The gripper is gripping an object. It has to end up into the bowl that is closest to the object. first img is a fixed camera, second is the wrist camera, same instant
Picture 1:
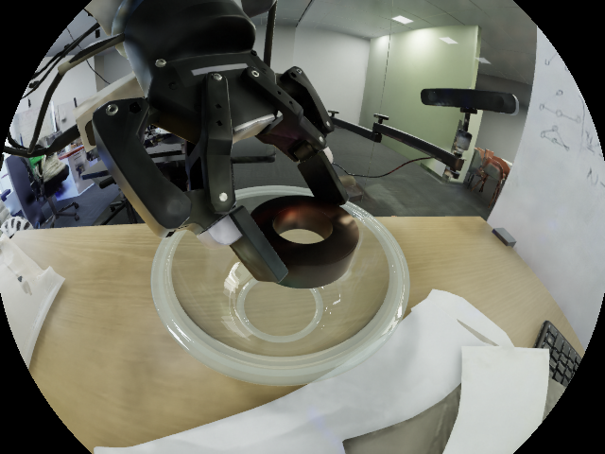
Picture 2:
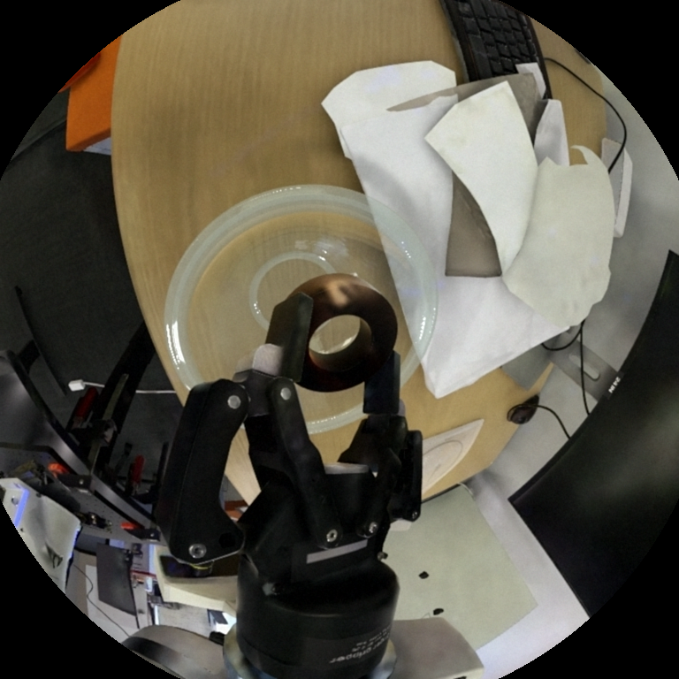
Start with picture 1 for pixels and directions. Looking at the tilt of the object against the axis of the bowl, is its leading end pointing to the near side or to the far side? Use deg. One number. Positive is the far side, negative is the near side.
1
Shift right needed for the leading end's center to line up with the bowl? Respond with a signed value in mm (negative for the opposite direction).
-13
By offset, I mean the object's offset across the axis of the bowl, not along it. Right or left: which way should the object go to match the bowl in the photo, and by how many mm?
Left, 13 mm
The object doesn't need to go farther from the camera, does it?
Yes, it does.
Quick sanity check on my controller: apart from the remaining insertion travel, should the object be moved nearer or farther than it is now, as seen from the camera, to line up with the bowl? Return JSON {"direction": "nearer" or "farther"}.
{"direction": "farther"}
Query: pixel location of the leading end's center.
[300, 246]
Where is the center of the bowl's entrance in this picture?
[281, 242]
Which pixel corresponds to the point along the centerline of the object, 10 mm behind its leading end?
[302, 234]
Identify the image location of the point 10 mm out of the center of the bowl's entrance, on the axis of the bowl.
[281, 230]
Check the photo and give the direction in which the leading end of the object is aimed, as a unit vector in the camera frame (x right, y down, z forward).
[-0.08, 0.79, 0.61]
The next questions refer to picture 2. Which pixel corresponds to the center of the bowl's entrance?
[314, 343]
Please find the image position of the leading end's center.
[331, 327]
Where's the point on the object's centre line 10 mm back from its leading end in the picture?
[336, 336]
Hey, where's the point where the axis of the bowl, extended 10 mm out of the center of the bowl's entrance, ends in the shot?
[317, 353]
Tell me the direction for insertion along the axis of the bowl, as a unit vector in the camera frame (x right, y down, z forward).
[-0.29, -0.52, 0.81]
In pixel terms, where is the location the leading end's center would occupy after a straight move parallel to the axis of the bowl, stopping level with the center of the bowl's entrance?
[329, 324]
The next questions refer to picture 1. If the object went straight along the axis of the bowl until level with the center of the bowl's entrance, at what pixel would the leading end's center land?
[300, 251]
